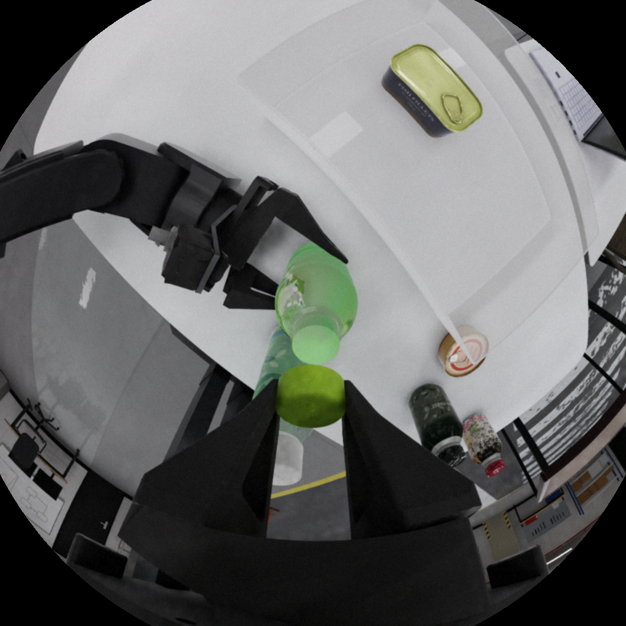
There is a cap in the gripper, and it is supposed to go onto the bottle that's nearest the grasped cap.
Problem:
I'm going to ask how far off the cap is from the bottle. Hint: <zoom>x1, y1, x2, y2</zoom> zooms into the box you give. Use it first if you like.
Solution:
<zoom>230, 310, 360, 440</zoom>
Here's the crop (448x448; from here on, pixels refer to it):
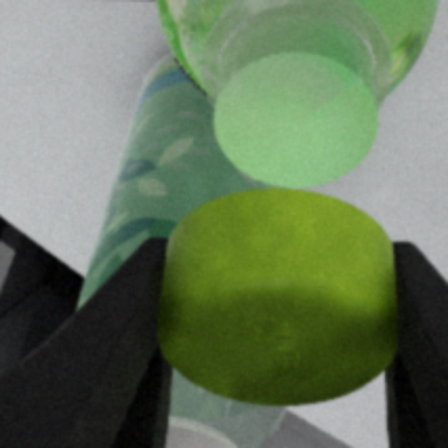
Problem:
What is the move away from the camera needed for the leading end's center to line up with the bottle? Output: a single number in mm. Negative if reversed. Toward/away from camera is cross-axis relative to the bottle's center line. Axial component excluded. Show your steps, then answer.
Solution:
Leading end at (280, 266), bottle at (296, 124)
Gap along the axis ≈ 27.2 mm
Pushed straight on, it lands at (283, 146)
Its miss has a component of 22.4 px farther from the camera
Scale that way ≈ 5.22 px/mm
Offset = 22.4 / 5.22 = 4.3 mm
=> -4.3
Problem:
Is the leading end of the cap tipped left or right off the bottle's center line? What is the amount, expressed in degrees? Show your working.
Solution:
Leading end at (280, 266)
10 mm back along its center line: (277, 328)
If it were straight, that would be at (279, 321)
The difference has a component of 1.1 px left
At about 8.14 px/mm, that's 1.1 / 8.14 = 0.1 mm
Its back end leans asin(0.1 / 10) = 1° that way, so its leading end points right
=> right, 1 degree
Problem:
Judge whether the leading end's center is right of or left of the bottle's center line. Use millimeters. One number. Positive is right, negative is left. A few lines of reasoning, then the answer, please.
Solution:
Leading end at (280, 266), bottle at (296, 124)
Gap along the axis ≈ 27.2 mm
Pushed straight on, it lands at (283, 146)
Its miss has a component of 12.5 px left
Scale that way ≈ 6.39 px/mm
Offset = 12.5 / 6.39 = 2.0 mm
=> -2.0
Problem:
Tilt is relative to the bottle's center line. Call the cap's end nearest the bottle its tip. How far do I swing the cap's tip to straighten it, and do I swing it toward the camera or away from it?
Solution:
8°, away from the camera
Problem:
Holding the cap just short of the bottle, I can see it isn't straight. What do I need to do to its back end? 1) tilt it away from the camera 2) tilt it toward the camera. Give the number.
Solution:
2
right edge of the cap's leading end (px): (394, 267)
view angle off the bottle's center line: 34 degrees
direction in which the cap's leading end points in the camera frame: [0.03, -0.56, 0.83]
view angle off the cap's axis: 52 degrees
